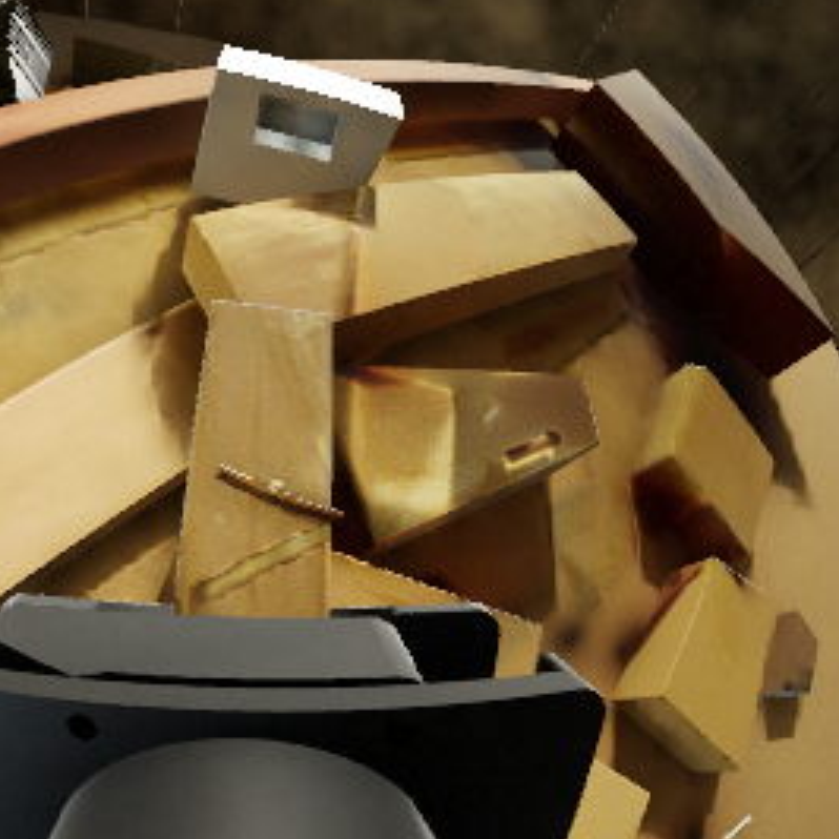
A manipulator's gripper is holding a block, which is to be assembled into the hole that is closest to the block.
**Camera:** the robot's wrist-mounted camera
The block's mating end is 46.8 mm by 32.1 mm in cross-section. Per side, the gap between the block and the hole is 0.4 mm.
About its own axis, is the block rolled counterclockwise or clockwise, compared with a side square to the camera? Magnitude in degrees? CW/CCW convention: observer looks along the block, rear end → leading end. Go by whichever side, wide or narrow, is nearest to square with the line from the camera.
clockwise, 2.5°
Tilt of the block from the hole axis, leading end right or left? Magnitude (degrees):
left, 0.4°
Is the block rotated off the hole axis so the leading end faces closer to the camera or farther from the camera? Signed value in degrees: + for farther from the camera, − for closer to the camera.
1.7
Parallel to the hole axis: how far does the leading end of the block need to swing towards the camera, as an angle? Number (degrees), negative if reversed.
1.7
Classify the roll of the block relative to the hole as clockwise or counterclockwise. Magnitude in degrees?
counterclockwise, 8.1°
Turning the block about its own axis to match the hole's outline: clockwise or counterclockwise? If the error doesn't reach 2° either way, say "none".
clockwise
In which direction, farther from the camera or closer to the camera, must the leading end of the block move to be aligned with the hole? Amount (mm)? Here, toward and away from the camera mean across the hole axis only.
farther, 0.1 mm
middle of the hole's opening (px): [297, 128]
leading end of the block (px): [272, 332]
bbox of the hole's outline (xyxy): [253, 93, 342, 161]
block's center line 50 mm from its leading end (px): [261, 450]
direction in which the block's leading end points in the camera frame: [0.06, -0.90, 0.43]
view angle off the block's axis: 52.1°
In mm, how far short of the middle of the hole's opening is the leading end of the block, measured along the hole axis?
Hard to tell from this far: about 133 to 166 mm. A closer look would help.
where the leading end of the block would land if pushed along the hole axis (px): [297, 128]
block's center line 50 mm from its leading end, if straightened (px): [260, 451]
